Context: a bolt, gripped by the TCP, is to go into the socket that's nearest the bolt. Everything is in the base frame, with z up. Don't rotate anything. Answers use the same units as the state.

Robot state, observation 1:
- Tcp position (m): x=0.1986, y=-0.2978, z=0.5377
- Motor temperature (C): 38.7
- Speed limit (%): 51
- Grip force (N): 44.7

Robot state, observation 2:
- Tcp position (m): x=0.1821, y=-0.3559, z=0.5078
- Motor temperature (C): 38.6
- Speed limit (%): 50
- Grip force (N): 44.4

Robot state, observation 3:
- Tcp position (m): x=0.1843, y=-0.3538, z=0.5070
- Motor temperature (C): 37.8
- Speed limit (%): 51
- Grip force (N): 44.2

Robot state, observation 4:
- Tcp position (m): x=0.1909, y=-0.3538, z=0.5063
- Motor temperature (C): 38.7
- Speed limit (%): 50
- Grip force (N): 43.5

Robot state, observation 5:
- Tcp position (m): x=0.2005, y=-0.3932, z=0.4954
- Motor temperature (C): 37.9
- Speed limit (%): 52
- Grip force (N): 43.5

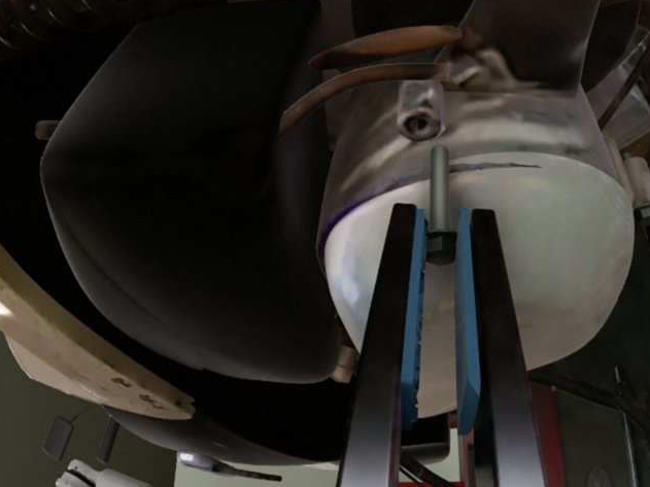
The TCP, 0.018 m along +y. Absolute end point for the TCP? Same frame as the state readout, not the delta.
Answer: x=0.2005, y=-0.3752, z=0.4954

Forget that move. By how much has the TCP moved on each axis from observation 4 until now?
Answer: x=0.0096, y=-0.0394, z=-0.0109

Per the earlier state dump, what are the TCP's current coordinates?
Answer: x=0.2005, y=-0.3932, z=0.4954
